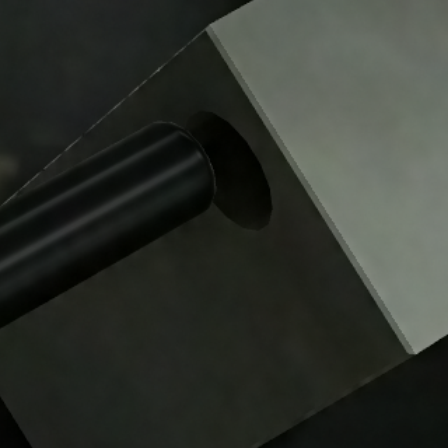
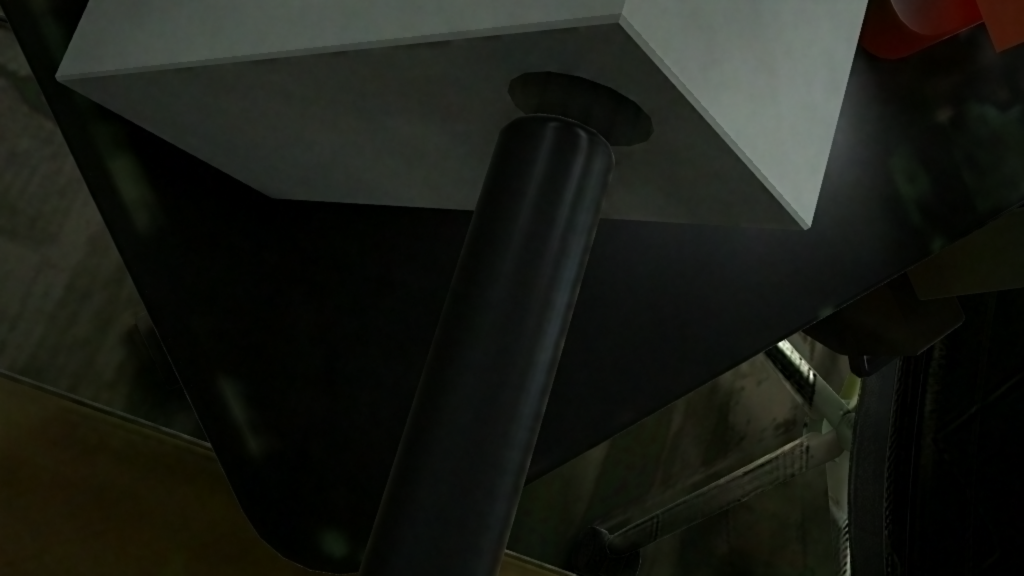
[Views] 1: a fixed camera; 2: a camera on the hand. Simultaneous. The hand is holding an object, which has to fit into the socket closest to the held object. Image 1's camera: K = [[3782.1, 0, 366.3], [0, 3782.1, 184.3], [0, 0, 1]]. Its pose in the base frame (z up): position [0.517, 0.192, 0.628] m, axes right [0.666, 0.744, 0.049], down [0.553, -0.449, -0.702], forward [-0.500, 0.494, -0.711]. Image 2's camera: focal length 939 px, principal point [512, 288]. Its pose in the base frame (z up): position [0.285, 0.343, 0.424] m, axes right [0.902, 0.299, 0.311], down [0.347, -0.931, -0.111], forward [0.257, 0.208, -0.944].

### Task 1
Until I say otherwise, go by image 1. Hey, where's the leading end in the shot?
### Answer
[189, 161]
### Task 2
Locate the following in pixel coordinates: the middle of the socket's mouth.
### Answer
[228, 170]
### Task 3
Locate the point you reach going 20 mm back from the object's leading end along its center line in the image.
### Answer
[40, 245]
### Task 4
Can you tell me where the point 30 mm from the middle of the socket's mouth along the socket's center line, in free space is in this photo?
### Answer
[2, 303]
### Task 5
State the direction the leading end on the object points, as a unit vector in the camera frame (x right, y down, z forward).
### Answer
[0.74, -0.43, 0.52]
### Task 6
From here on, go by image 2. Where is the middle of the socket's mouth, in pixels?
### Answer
[580, 111]
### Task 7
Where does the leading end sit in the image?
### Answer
[561, 134]
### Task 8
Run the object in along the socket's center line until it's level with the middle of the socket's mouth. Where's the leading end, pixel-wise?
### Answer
[574, 95]
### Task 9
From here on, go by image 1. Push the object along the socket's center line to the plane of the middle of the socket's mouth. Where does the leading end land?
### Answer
[218, 145]
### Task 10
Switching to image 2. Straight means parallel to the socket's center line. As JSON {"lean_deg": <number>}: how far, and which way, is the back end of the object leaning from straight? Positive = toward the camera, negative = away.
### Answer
{"lean_deg": 2}
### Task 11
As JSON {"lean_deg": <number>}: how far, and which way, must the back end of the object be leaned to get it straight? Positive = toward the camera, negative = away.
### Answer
{"lean_deg": -2}
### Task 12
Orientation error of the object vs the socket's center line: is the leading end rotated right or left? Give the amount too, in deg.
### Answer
Left, 1 degree
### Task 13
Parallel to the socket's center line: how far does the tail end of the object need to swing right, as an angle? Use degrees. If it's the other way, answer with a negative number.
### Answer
-1
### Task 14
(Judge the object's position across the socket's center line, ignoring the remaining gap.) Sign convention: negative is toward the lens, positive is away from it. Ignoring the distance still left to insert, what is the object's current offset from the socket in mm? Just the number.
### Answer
-2.8
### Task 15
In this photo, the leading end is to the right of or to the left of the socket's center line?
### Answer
Left
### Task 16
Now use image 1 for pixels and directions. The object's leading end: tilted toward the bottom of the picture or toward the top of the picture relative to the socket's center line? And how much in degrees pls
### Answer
Down, 1 degree
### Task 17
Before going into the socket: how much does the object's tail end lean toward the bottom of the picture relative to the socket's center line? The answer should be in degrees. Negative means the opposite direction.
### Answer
-1
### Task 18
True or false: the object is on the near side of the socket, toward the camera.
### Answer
True
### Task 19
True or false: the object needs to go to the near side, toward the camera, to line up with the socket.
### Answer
False
